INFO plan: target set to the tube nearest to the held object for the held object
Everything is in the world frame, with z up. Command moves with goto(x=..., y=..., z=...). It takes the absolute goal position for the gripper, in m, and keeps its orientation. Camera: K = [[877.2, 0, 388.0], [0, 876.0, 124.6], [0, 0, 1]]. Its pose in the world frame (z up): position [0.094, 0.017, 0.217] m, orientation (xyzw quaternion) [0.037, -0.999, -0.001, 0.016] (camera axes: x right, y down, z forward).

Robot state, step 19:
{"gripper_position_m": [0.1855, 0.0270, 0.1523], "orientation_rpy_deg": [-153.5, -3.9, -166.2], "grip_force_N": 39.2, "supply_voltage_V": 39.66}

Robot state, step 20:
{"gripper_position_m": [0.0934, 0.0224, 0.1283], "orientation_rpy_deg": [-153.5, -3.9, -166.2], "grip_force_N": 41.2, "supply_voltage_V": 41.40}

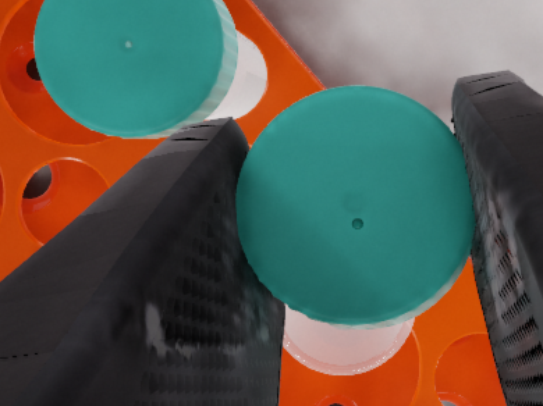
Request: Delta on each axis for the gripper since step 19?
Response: [-0.0921, -0.0046, -0.0240]

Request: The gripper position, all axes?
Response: [0.0934, 0.0224, 0.1283]
